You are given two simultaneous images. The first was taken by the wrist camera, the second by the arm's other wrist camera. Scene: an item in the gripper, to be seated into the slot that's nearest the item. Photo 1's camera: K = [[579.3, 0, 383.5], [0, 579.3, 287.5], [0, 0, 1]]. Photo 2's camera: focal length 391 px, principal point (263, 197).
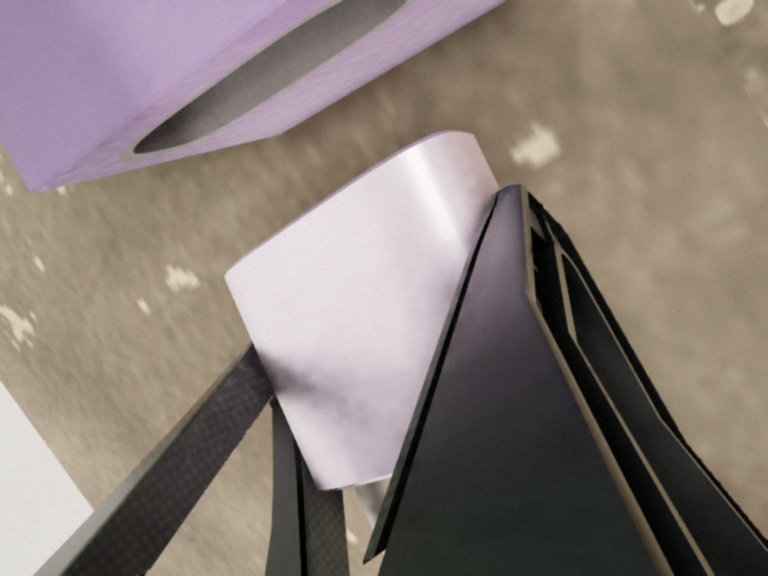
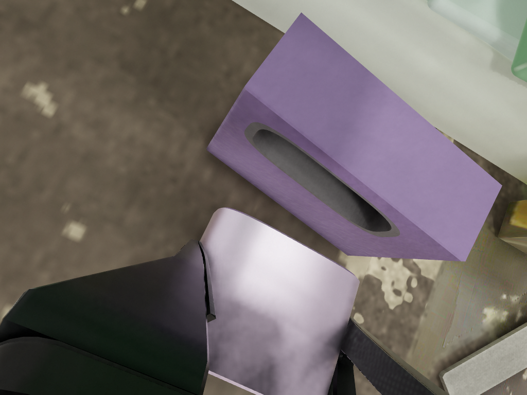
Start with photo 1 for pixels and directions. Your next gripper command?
Tilt the item's back end 14 degrees further from the camera, pivoting on its leading end. Move the item 0.3 cm to the left. Then slide it straight in.
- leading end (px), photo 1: (334, 206)
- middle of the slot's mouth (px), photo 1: (259, 82)
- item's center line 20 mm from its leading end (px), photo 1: (382, 310)
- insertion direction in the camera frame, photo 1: [-0.42, -0.89, -0.17]
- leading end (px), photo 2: (288, 245)
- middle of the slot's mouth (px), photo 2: (321, 184)
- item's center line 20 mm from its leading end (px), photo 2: (266, 301)
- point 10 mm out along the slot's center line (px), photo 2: (306, 207)
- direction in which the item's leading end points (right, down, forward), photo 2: [0.37, -0.83, 0.42]
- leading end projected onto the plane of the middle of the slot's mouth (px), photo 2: (324, 188)
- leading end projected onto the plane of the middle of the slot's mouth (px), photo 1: (273, 75)
